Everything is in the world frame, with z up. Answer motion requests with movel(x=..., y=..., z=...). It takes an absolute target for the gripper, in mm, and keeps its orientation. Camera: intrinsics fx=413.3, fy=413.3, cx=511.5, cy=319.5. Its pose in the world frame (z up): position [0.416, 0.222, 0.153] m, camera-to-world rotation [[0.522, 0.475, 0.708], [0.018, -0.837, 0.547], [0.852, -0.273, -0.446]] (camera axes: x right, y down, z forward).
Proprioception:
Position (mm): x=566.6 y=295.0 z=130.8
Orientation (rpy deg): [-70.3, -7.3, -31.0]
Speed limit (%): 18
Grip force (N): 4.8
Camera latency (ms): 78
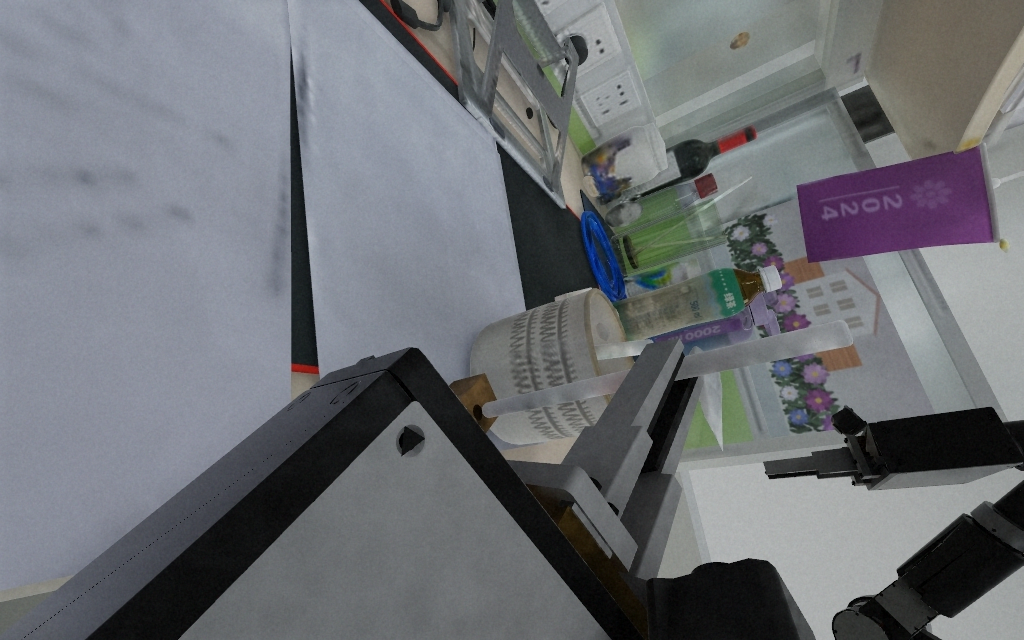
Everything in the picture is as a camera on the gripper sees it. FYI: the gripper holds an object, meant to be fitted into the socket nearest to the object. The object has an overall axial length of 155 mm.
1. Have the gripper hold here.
movel(x=566.6, y=295.0, z=130.8)
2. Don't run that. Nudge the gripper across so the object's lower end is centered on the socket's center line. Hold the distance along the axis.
movel(x=563.4, y=293.5, z=130.8)
